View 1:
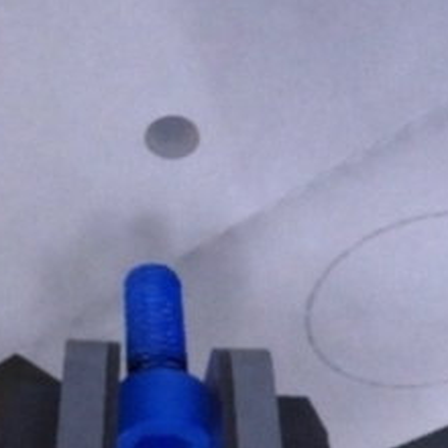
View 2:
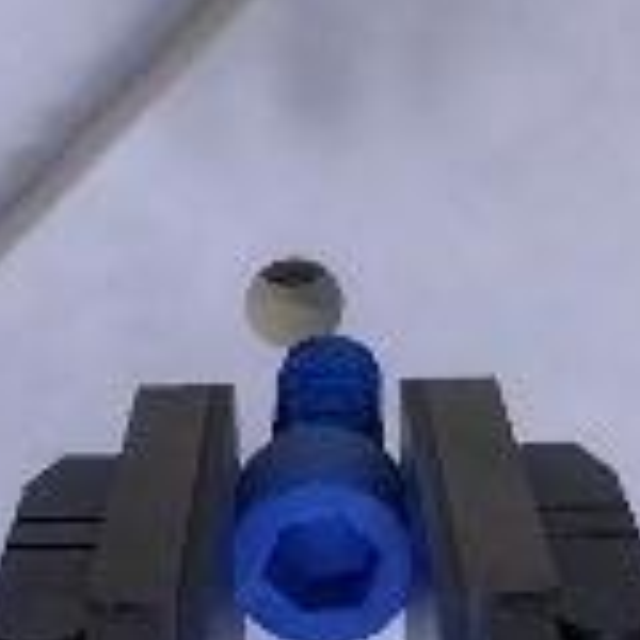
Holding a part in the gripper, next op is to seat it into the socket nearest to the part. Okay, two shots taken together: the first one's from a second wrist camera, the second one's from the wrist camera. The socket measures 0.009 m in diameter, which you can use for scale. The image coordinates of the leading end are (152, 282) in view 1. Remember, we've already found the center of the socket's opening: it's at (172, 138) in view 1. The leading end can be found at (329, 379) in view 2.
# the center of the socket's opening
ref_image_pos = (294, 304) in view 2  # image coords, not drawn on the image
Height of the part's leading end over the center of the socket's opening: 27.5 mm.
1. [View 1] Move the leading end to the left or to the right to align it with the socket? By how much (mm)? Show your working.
Leading end at (152, 282), socket at (172, 138)
Gap along the axis ≈ 27.5 mm
Pushed straight in, it lands at (155, 165)
Its miss has a component of 16.9 px to the left
Scale that way ≈ 5.95 px/mm
Offset = 16.9 / 5.95 = 2.8 mm
Answer: 2.8 mm right
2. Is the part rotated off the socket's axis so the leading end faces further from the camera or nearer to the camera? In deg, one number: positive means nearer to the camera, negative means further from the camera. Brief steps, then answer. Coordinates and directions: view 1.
Leading end at (152, 282)
20 mm back along its center line: (159, 394)
If it were straight, that would be at (150, 393)
The difference has a component of 1.1 px further from the camera
At about 4.41 px/mm, that's 1.1 / 4.41 = 0.2 mm
Its back end leans asin(0.2 / 20) = 1° that way, so its leading end points nearer to the camera
Answer: 1
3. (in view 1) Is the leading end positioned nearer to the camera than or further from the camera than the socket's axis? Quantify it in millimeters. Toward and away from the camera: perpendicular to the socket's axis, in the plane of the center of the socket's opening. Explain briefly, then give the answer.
View 1: leading end at (152, 282), socket at (172, 138)
View 2: leading end at (329, 379), socket at (294, 304)
Let g be the gap along the axis, d the offset away from view 1's camera, and s the offset to the right in view 1
s ≈ -2.8 mm
In view 1 it looks 21.0 mm out along the axis: 0.6 g + 0.8 d + 0.01 s = 21.0
In view 2 it looks 5.9 mm out along the axis: 0.41 g - 0.91 d + 0.05 s = 5.9
Solving: g = 27.4 mm, d = 5.7 mm
Answer: 5.7 mm further
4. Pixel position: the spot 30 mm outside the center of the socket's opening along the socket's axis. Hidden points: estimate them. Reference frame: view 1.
(172, 267)
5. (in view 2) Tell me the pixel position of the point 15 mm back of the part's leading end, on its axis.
(324, 471)
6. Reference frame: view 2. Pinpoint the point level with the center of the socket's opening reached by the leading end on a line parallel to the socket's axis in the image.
(318, 243)
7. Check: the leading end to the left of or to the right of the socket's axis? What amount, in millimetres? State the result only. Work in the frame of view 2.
2.6 mm right
